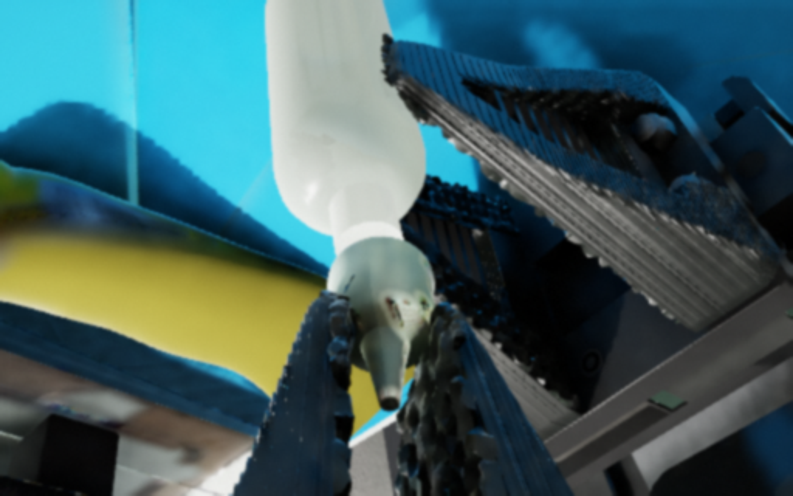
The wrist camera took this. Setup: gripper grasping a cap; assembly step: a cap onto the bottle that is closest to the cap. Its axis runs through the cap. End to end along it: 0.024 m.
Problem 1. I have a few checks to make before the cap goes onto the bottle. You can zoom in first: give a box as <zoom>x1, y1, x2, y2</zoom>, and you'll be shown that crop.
<zoom>100, 26, 570, 496</zoom>
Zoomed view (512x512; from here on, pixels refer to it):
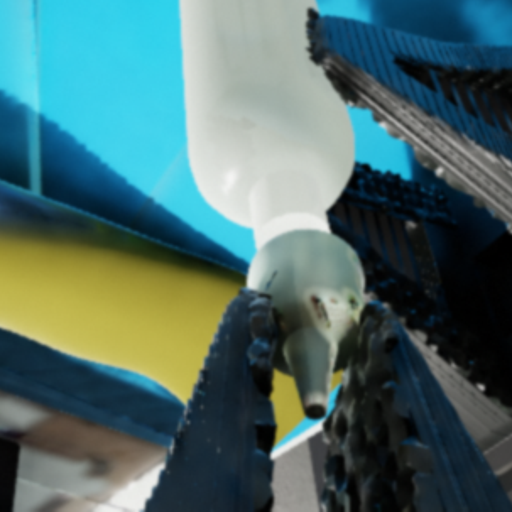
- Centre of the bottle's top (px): (293, 240)
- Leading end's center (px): (305, 277)
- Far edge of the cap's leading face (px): (313, 323)
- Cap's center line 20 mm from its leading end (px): (312, 385)
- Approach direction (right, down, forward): [-0.16, -0.72, 0.68]
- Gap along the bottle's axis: 12.0 mm
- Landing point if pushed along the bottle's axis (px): (293, 213)
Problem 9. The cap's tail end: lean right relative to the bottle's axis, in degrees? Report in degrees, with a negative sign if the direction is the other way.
-4.1
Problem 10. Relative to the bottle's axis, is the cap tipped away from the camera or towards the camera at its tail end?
Towards
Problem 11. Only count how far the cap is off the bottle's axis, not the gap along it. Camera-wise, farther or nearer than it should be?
Nearer
